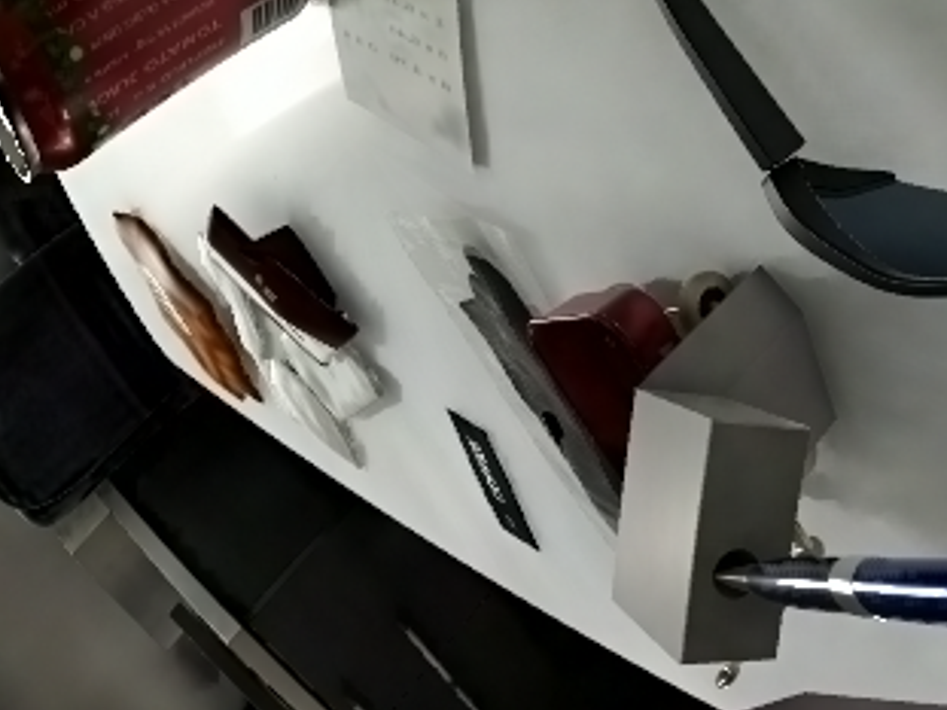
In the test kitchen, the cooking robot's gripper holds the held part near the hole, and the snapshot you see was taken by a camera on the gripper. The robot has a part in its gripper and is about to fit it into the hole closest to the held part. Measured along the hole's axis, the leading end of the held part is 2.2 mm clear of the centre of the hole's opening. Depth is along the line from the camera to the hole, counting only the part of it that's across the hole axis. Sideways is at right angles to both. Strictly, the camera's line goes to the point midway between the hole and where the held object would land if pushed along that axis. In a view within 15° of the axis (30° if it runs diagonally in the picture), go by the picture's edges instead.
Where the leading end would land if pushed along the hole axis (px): (714, 573)
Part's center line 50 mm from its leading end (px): (870, 586)

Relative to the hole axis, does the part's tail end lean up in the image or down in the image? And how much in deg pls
Up, 15°

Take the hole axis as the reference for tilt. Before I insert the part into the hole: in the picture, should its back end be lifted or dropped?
Dropped
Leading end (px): (718, 576)

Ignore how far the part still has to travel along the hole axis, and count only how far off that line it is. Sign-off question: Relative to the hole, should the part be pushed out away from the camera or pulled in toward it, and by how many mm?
Out away from the camera, 4.8 mm

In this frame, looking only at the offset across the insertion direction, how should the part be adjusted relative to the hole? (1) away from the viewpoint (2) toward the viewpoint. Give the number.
1
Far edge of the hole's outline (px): (754, 586)
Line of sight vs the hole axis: 33°
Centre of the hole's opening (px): (736, 574)
